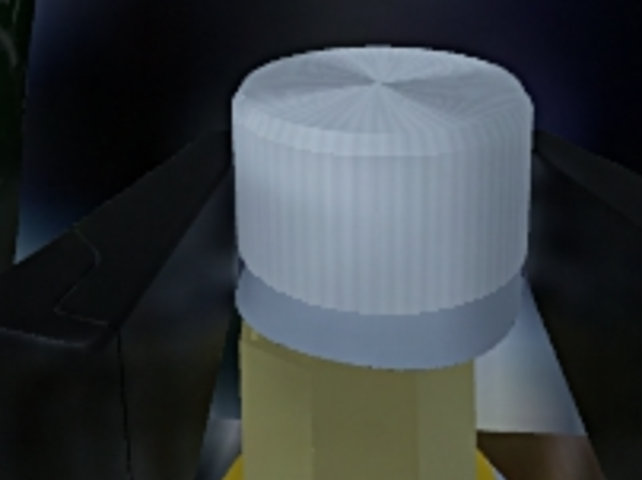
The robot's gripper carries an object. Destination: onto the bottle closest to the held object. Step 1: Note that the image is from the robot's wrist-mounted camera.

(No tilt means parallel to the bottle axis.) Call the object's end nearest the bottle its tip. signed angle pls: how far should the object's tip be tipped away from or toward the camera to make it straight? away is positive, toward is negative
-10°
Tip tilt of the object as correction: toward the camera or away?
As correction, the tip should be tilted 10° toward the camera.
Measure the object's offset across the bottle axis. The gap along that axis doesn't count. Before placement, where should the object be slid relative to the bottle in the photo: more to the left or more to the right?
It should be slid more to the left.
